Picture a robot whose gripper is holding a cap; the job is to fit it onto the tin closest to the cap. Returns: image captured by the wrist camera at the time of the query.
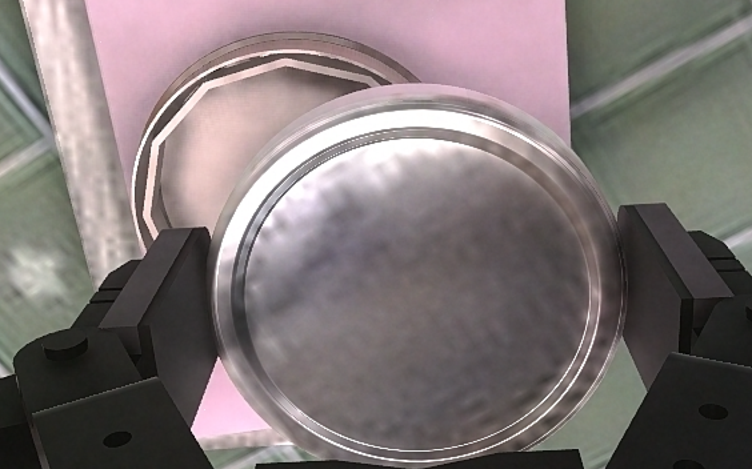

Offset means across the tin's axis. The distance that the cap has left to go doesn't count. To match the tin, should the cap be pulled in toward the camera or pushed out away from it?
Pushed out
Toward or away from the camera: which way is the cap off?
Toward the camera
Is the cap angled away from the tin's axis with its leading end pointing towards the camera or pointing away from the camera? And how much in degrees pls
Away, 4.7°
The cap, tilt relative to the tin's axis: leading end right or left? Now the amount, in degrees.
Right, 1.1°
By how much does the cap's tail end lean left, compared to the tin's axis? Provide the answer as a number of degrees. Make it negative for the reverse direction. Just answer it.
1.1
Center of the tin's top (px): (298, 211)
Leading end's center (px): (415, 281)
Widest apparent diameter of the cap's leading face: 404 px
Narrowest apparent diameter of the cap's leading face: 368 px
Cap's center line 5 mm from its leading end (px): (416, 294)
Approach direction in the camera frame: [0.00, -0.42, 0.91]
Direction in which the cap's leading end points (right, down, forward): [0.01, -0.34, 0.94]
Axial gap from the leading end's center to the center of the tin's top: 28 mm
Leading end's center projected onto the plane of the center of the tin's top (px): (413, 210)
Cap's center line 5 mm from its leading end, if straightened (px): (416, 296)
